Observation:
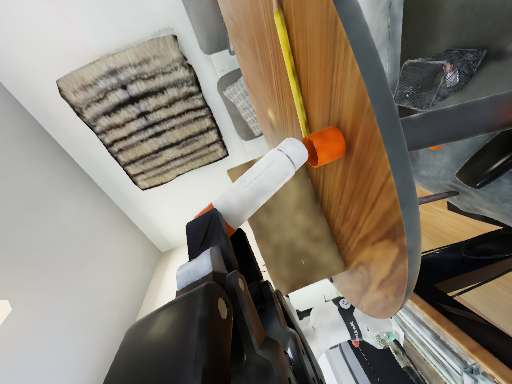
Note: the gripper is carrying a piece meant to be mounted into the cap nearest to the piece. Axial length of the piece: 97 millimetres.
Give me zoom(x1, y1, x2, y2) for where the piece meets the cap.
zoom(210, 80, 360, 230)
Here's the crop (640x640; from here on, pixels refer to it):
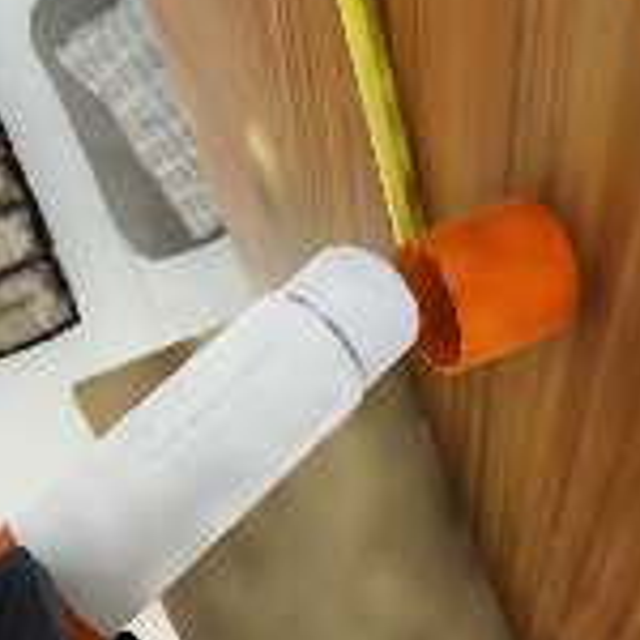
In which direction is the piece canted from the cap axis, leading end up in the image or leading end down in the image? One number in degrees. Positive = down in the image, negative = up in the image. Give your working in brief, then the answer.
Leading end at [374, 291]
50 mm back along its center line: [189, 467]
If it were straight, that would be at [135, 389]
The difference has a component of 89.9 px down in the image
At about 5.34 px/mm, that's 89.9 / 5.34 = 16.8 mm
Its rear end leans asin(16.8 / 50) = 20° that way, so its leading end points up in the image
=> -20
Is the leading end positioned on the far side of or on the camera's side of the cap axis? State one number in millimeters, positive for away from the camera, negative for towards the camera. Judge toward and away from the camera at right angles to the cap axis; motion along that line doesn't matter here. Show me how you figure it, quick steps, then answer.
Leading end at [374, 291], cap at [427, 307]
Gap along the axis ≈ 8.9 mm
Pushed straight in, it lands at [417, 274]
Its miss has a component of 1.2 px towards the camera
Scale that way ≈ 2.08 px/mm
Offset = 1.2 / 2.08 = 0.6 mm
=> -0.6
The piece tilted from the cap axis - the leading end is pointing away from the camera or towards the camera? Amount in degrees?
away, 13°
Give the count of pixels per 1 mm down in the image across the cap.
5.2
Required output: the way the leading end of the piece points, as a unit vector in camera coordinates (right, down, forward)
[0.71, -0.68, 0.16]
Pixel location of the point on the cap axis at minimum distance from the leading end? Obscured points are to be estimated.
[385, 325]
